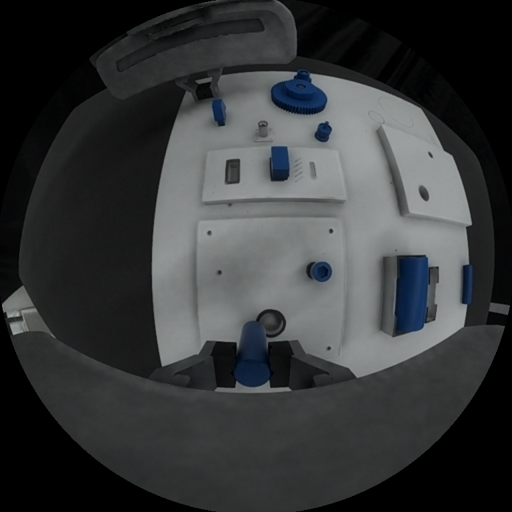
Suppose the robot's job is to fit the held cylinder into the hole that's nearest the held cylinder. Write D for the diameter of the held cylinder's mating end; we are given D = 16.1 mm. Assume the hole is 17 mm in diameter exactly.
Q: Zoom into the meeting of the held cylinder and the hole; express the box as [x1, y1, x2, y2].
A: [200, 280, 300, 380]
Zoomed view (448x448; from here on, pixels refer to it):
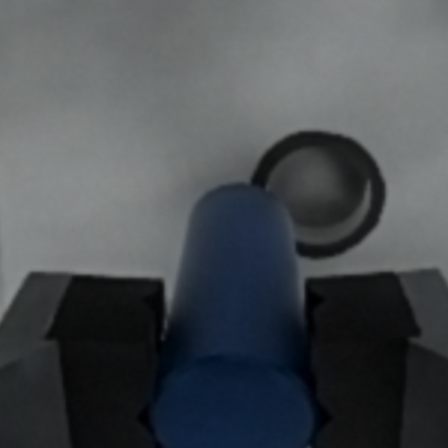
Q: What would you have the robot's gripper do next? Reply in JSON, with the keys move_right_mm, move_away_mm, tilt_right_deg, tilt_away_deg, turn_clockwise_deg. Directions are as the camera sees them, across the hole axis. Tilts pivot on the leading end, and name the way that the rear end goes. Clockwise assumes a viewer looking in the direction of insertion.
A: {"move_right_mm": 11.6, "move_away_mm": -3.9, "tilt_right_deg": -4, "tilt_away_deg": -1, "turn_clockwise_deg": 0}
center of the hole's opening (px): (317, 196)
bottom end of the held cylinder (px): (239, 230)
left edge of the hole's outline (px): (264, 192)
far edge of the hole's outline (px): (312, 245)
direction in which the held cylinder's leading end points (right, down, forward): [0.00, 0.04, 1.00]
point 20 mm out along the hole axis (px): (320, 240)
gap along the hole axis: 8.7 mm
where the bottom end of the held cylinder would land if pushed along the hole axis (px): (244, 212)
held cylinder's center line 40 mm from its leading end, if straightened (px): (209, 356)
